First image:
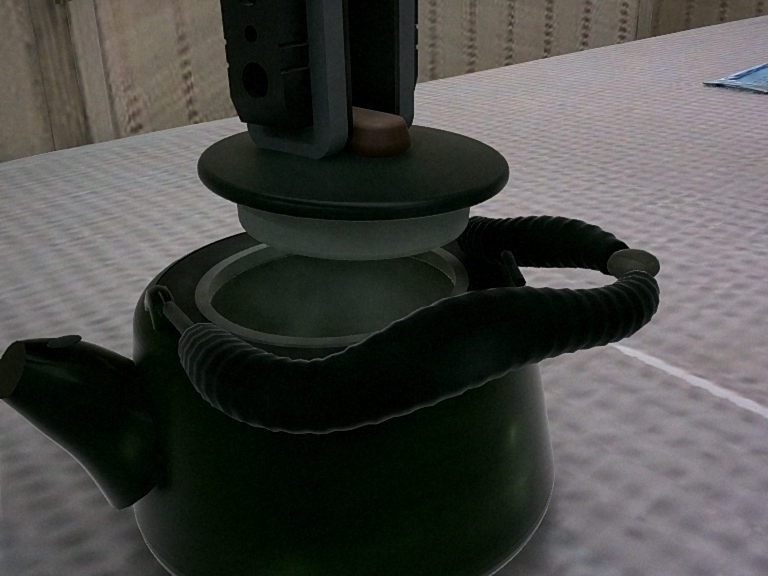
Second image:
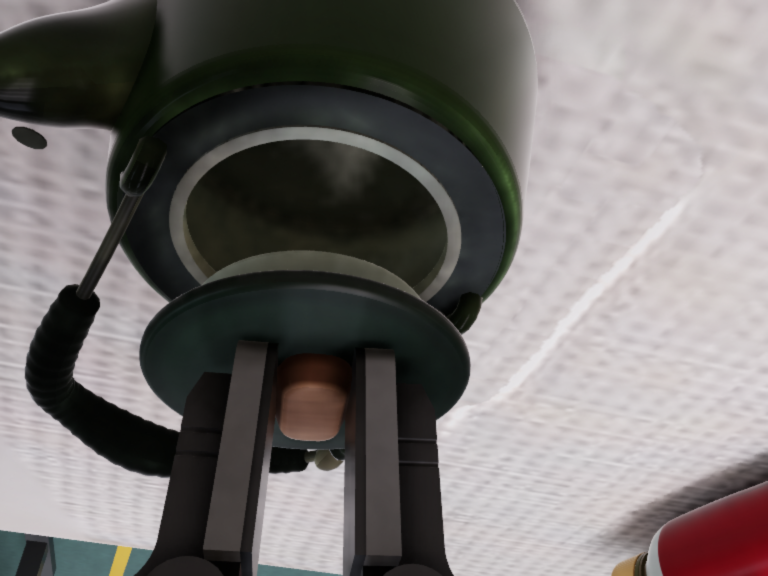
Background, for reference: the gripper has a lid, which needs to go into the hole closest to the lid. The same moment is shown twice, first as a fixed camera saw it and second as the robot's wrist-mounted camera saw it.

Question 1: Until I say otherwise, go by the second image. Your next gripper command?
Tilt the lid's back end 3° closer to the camera, pivoting on its leading end. Shift the lid 7 mm closer to the camera. Then slide it straight in.
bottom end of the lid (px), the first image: (354, 217)
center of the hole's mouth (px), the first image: (332, 278)
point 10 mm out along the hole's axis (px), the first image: (329, 235)
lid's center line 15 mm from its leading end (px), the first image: (354, 146)
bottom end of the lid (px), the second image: (310, 323)
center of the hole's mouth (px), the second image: (316, 244)
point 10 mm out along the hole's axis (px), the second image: (311, 281)
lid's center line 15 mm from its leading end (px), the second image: (306, 389)
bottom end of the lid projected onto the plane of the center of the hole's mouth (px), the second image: (316, 266)
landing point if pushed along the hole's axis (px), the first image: (357, 284)
